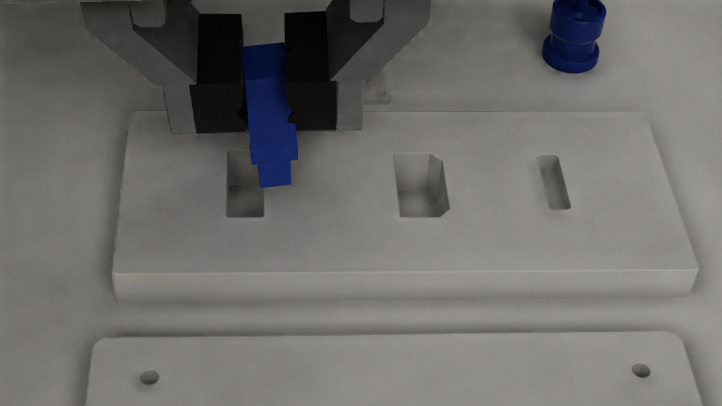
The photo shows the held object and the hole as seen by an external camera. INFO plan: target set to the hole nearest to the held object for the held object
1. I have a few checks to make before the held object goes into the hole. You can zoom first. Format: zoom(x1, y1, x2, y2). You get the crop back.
zoom(90, 0, 390, 300)
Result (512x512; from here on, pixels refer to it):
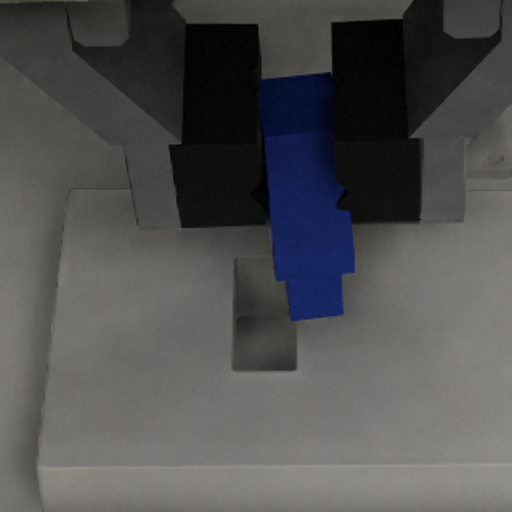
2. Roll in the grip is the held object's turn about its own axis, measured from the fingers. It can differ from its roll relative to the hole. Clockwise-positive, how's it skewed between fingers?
-7°
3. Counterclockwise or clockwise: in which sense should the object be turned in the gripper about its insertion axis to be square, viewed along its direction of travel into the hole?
Clockwise
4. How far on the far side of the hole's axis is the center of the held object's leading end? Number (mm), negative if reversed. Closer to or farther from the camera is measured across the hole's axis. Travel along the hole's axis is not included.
0
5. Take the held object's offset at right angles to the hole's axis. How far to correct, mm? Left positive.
5 mm
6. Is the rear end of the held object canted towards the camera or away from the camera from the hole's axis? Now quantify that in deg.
towards, 6 degrees
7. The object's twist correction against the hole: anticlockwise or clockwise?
The twist correction is clockwise.
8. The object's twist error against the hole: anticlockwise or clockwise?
The twist error is anticlockwise.
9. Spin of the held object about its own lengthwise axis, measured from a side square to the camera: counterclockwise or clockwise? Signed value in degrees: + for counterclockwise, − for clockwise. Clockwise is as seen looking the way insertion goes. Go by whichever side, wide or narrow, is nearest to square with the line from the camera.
4
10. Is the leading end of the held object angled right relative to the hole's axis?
yes
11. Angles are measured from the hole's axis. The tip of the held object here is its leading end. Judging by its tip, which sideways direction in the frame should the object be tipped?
Left
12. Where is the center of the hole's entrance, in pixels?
[264, 311]
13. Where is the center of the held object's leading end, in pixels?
[307, 263]
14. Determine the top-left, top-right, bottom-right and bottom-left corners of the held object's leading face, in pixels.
[273, 214], [324, 208], [343, 315], [290, 321]
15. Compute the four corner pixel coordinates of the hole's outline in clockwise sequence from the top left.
[234, 256], [296, 256], [296, 370], [231, 370]
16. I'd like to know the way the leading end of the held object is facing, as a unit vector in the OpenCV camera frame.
[-0.01, 0.65, 0.76]
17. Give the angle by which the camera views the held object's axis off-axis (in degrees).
43 degrees
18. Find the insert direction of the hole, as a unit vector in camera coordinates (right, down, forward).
[-0.05, 0.72, 0.69]
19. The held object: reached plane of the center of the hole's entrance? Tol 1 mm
no
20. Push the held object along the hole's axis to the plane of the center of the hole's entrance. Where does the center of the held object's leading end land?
[307, 309]
